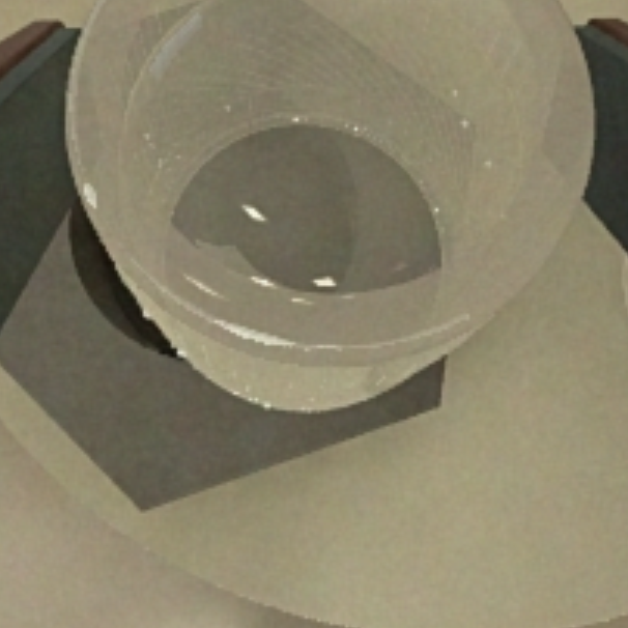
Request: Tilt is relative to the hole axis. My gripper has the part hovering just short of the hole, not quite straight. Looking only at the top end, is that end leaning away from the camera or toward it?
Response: Toward the camera.
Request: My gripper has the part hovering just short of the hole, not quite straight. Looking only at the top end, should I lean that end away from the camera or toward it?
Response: Away from the camera.
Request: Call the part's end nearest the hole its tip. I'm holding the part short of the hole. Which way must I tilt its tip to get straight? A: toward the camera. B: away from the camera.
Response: A
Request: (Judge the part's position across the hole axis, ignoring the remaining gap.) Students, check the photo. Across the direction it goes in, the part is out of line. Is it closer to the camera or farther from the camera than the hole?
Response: Closer
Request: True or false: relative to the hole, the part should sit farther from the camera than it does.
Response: True
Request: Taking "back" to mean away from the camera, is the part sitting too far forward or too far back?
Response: too far forward
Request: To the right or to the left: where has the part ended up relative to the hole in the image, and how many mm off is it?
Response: To the right, 20 mm
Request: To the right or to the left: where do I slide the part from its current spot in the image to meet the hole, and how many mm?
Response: To the left, 20 mm
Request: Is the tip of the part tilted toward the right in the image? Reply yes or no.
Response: no
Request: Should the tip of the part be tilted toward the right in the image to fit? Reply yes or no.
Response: yes
